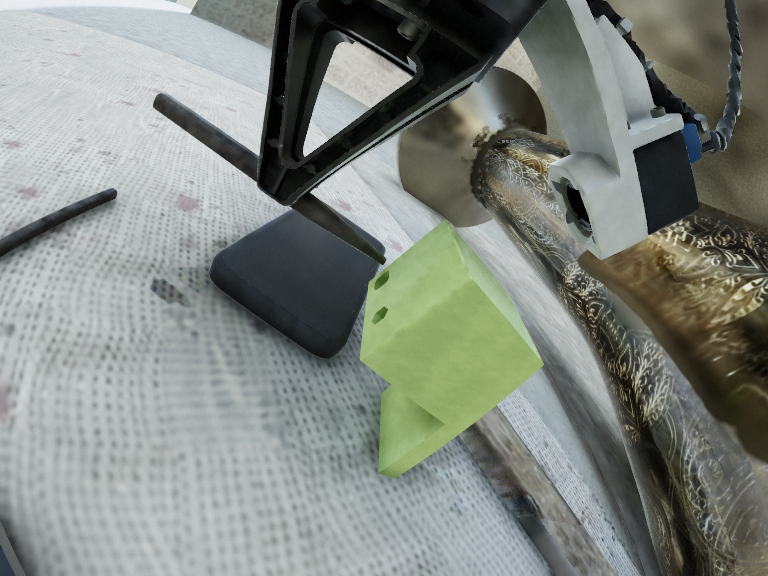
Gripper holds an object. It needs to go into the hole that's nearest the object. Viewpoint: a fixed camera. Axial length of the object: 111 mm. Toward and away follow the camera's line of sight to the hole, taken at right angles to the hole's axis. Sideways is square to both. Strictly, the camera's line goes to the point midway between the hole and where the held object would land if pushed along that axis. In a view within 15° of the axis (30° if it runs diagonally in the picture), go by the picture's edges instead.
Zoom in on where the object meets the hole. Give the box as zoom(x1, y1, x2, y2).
zoom(300, 190, 420, 310)
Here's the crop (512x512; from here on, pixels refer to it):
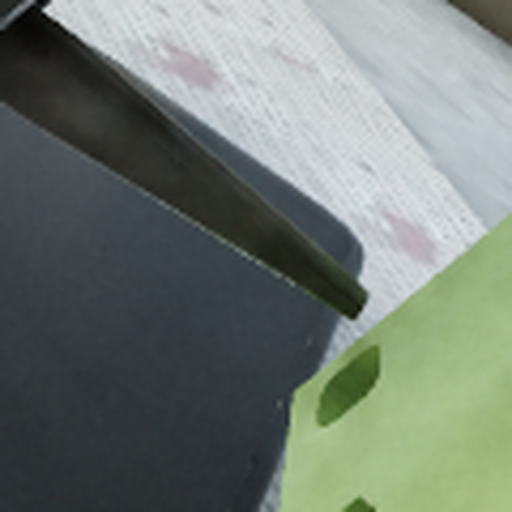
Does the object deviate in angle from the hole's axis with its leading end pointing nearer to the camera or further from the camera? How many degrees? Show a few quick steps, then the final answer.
If it were straight, the object would be seen about 73° from end-on
It's seen about 84° from end-on
Its rear end leans 84 - 73 = 11° further from the camera, so its leading end points nearer to the camera
Answer: 11 deg nearer
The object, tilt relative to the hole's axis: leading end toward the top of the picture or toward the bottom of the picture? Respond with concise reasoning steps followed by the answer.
Leading end at (361, 306)
30 mm back along its center line: (61, 85)
If it were straight, that would be at (90, 45)
The difference has a component of 48.8 px toward the bottom of the picture
At about 12.87 px/mm, that's 48.8 / 12.87 = 3.8 mm
Its rear end leans asin(3.8 / 30) = 7° that way, so its leading end points toward the top of the picture
Answer: up
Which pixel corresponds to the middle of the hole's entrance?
(348, 386)
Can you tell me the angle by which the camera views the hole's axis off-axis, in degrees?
71
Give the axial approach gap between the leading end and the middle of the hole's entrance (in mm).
3.4
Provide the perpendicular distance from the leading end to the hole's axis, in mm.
5.5
